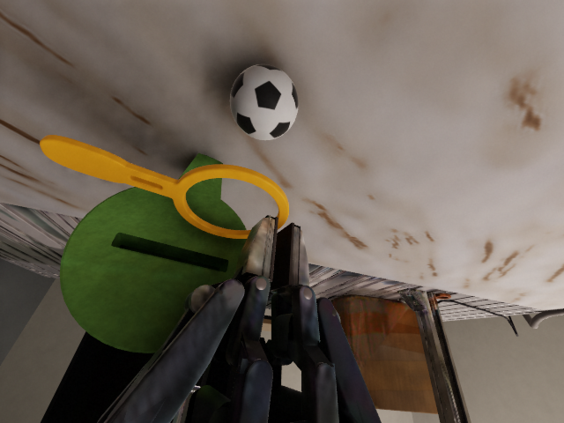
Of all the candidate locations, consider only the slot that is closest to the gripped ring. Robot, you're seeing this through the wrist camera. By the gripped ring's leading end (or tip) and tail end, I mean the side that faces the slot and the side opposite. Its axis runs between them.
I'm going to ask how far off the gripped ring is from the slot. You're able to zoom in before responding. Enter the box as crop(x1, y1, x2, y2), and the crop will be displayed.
crop(50, 90, 320, 360)
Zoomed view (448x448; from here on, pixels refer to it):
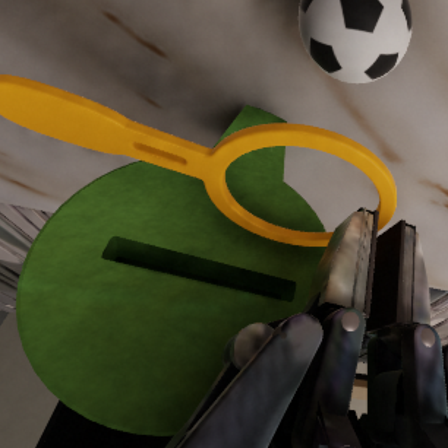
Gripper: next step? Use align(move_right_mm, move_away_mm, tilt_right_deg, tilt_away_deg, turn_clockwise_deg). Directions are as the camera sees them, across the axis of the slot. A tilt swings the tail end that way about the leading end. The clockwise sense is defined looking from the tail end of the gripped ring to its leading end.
align(-14.1, -22.1, 1, -5, 1)
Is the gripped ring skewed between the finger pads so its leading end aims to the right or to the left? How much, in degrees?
0°
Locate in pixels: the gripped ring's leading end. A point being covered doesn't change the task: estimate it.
(276, 237)
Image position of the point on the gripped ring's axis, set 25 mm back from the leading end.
(297, 205)
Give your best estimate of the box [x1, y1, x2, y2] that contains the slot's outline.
[99, 235, 297, 302]
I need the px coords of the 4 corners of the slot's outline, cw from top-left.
(112, 235), (297, 282), (292, 302), (99, 258)
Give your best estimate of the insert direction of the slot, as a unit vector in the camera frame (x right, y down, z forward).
[-0.49, 0.43, 0.76]
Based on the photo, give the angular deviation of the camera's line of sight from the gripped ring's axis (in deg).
30
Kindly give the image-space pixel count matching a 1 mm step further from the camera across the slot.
2.9
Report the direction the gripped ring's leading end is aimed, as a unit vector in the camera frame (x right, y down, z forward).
[-0.50, 0.50, 0.71]
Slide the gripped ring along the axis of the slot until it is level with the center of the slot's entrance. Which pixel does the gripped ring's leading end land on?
(274, 239)
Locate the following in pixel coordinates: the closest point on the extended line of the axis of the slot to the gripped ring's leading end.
(210, 269)
